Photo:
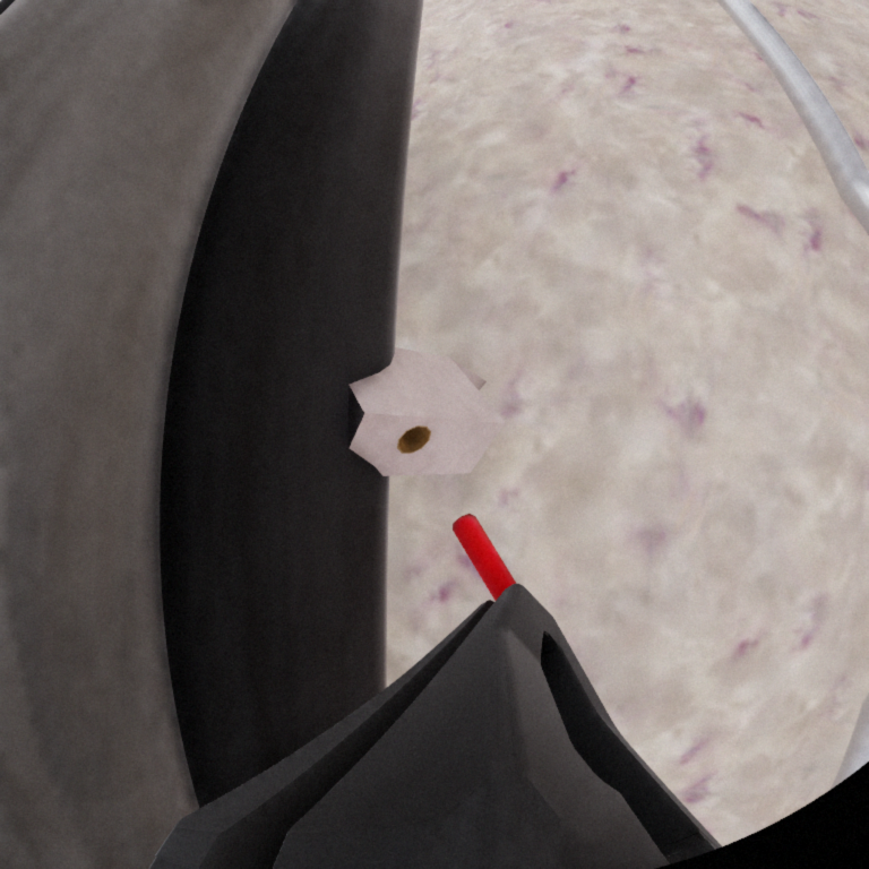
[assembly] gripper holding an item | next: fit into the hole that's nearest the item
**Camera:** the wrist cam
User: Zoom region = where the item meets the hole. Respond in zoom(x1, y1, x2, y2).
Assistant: zoom(390, 380, 620, 610)
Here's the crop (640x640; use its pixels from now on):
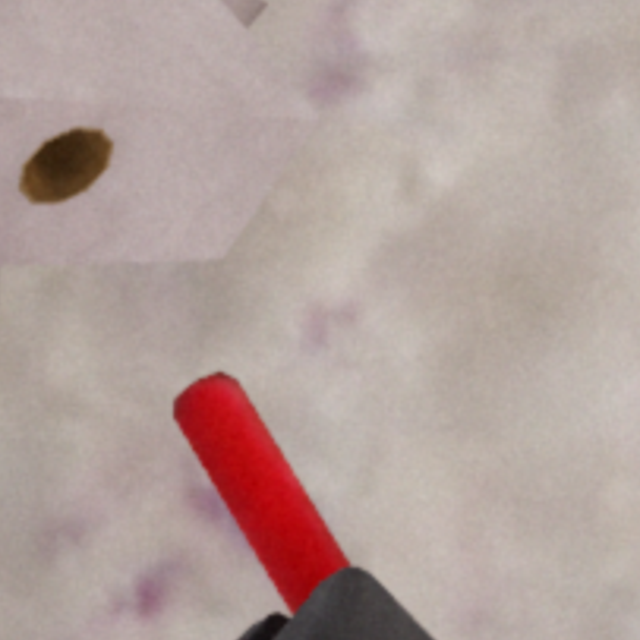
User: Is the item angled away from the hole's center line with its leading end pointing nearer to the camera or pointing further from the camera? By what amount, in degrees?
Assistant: 19.3° nearer
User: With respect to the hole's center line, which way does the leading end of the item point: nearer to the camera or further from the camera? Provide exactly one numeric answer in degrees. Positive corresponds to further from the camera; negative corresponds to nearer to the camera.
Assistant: -19.3
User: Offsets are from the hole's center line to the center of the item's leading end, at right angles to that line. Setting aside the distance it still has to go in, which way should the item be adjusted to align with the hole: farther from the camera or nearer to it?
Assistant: Nearer
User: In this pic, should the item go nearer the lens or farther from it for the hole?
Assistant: Nearer
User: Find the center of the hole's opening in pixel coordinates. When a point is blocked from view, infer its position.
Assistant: (66, 166)
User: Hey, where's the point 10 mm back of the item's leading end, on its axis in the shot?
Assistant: (257, 483)
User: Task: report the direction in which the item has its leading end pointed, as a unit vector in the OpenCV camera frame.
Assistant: [-0.50, -0.82, 0.29]
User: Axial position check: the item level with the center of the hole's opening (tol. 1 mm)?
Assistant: No
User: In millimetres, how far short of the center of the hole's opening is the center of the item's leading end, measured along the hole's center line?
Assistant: 23.7 mm
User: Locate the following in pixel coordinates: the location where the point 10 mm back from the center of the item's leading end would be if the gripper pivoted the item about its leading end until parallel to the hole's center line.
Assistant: (255, 475)
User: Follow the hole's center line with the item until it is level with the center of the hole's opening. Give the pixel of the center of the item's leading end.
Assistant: (71, 185)
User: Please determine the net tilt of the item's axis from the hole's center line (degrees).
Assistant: 19.4
